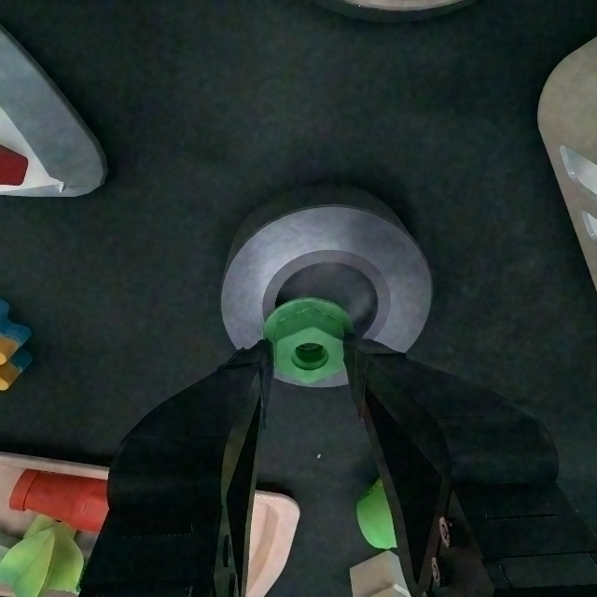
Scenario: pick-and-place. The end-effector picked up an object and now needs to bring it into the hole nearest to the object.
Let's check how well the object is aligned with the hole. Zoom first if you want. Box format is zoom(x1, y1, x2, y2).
zoom(140, 170, 410, 440)
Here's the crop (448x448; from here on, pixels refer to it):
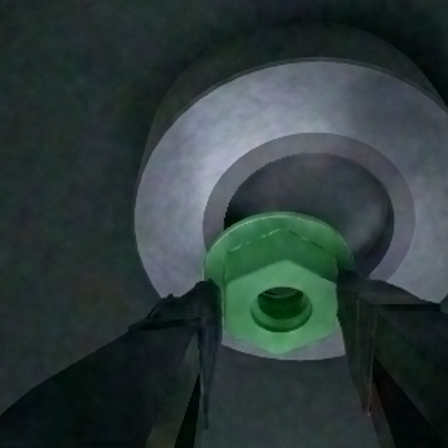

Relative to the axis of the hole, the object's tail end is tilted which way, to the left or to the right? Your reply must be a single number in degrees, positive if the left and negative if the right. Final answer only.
1

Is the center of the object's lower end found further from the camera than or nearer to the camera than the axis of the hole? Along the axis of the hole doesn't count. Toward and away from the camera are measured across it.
further

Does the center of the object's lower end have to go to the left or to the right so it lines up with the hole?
right

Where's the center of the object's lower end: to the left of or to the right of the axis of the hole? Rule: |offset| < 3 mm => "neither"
left

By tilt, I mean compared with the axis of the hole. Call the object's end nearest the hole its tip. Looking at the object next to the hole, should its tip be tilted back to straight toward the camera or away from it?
Its tip should be tilted back away from the camera.

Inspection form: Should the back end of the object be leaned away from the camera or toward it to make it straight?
The back end should be leaned 4° toward the camera.

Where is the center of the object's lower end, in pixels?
[278, 272]

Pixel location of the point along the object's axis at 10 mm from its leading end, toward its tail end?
[280, 302]

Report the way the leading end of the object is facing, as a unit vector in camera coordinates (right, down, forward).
[-0.03, -0.57, 0.82]

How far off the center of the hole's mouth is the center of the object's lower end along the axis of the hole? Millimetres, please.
2.0 mm

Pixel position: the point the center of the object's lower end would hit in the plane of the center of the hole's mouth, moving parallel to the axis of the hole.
[278, 267]

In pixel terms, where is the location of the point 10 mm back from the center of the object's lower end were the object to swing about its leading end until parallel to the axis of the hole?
[281, 299]
